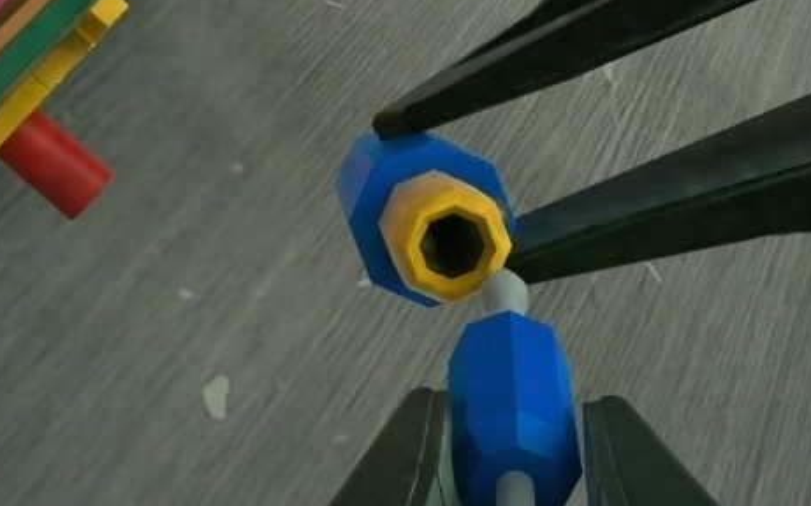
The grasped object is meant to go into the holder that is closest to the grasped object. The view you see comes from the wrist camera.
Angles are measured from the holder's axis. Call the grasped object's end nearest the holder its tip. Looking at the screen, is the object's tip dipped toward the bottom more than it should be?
No
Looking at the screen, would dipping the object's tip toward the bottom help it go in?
Yes
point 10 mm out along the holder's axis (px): (466, 267)
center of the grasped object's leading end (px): (502, 275)
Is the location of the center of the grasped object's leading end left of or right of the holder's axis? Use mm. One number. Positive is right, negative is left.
4
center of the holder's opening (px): (453, 247)
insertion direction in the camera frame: [-0.07, -0.05, 1.00]
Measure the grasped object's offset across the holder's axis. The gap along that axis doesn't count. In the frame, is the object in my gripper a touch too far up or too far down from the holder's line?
down
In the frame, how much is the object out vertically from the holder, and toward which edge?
3 mm, toward the bottom edge
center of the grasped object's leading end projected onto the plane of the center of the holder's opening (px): (500, 272)
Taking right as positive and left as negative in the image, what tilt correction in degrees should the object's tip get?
-7°
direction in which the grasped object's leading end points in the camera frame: [0.05, -0.28, 0.96]
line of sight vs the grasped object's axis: 25°
